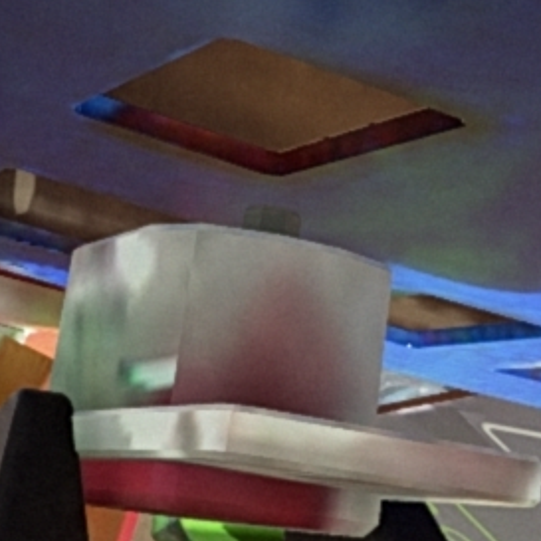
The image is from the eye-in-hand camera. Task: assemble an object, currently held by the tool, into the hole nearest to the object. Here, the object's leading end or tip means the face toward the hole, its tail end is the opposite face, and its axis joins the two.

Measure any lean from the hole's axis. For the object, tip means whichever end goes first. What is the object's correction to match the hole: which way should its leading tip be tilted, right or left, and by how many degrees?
Right, 4 degrees

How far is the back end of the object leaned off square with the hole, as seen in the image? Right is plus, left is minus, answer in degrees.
4°

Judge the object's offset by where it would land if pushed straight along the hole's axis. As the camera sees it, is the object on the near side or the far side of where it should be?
the far side
